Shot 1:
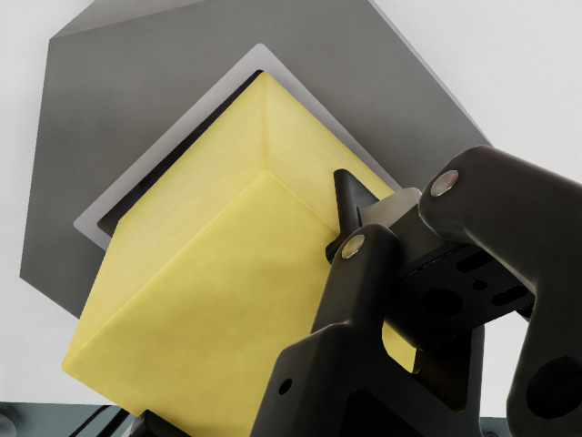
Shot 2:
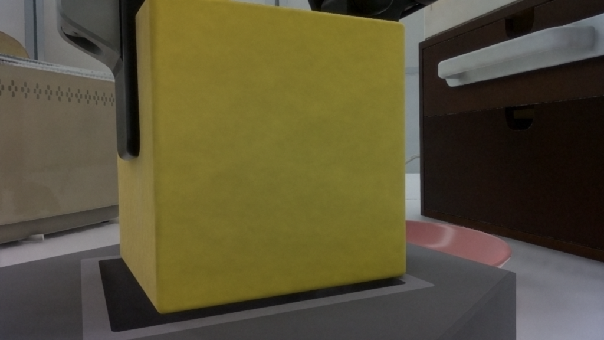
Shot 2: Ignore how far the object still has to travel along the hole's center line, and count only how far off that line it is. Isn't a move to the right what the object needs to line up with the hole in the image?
No

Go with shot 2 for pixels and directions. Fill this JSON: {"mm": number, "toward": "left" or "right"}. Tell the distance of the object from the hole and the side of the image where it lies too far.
{"mm": 4.2, "toward": "right"}

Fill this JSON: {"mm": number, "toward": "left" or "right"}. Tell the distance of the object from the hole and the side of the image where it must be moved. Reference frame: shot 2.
{"mm": 4.2, "toward": "left"}

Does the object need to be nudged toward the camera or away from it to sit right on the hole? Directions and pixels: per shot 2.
Toward it

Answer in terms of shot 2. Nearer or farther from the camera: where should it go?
nearer

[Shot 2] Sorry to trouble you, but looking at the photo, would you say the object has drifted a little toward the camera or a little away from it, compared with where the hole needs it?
away
